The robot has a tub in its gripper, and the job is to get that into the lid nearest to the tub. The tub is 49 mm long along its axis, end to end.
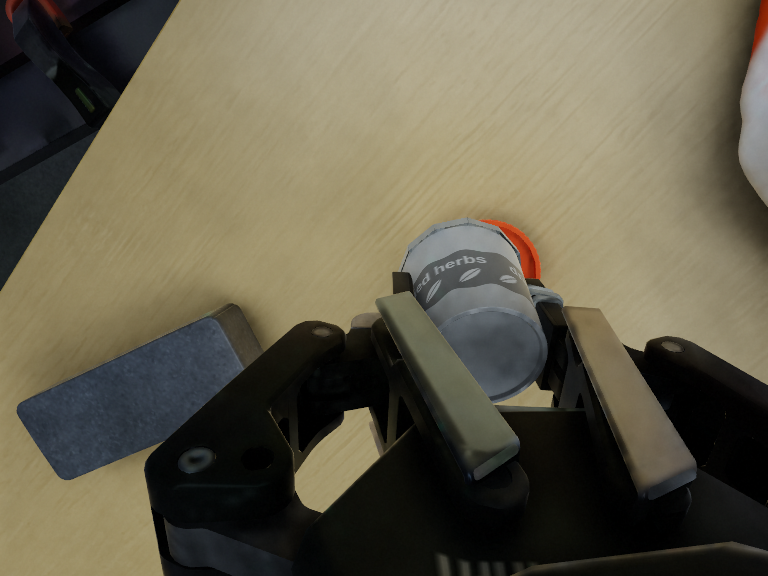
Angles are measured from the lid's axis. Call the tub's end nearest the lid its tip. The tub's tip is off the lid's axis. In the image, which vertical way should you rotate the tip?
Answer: Down

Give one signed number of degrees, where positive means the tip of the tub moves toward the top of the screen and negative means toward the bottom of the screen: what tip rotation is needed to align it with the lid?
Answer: -19

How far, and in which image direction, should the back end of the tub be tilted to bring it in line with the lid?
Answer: 7° to the left

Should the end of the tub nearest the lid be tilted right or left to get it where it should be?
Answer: right

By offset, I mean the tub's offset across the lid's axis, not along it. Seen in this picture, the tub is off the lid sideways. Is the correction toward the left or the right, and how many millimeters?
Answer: Toward the right, 15.3 mm

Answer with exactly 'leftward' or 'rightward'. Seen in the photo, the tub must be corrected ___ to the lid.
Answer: rightward

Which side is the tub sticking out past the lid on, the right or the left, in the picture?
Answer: left

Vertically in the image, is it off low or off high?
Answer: High
